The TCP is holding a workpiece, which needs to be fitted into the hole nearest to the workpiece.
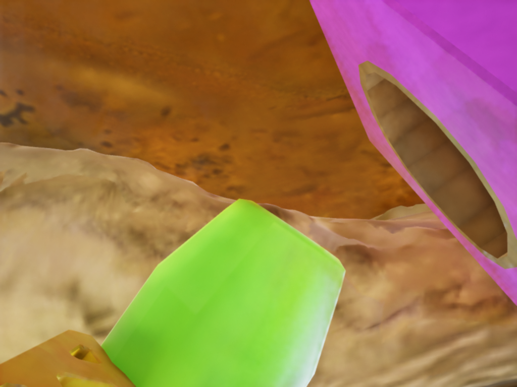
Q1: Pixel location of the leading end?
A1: [295, 229]
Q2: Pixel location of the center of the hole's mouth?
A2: [431, 166]
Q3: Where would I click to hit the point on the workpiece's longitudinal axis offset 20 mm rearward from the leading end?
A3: [235, 319]
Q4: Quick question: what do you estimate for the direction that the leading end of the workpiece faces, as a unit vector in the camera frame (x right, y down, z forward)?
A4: [0.56, -0.83, 0.04]
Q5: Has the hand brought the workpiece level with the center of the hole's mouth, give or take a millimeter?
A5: no
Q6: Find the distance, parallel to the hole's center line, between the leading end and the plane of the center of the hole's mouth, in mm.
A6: 26.4 mm
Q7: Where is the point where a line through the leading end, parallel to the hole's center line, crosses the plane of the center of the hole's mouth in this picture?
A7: [414, 147]
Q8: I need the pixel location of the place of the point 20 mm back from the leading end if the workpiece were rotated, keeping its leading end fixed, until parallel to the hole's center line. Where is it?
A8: [209, 288]
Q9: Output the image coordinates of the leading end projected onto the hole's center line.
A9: [307, 250]
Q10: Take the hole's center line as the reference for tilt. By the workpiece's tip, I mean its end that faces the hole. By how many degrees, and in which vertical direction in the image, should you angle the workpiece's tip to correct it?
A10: 21.6° down
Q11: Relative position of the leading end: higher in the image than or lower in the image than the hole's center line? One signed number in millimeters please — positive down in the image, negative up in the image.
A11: -4.4
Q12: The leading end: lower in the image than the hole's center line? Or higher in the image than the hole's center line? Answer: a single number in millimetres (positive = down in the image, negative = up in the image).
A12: -4.4
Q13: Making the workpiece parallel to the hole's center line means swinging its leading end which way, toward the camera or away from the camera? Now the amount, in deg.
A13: toward, 5.3 degrees
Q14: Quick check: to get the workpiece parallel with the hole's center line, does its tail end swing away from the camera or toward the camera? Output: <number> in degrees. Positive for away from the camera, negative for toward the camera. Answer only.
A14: 5.3
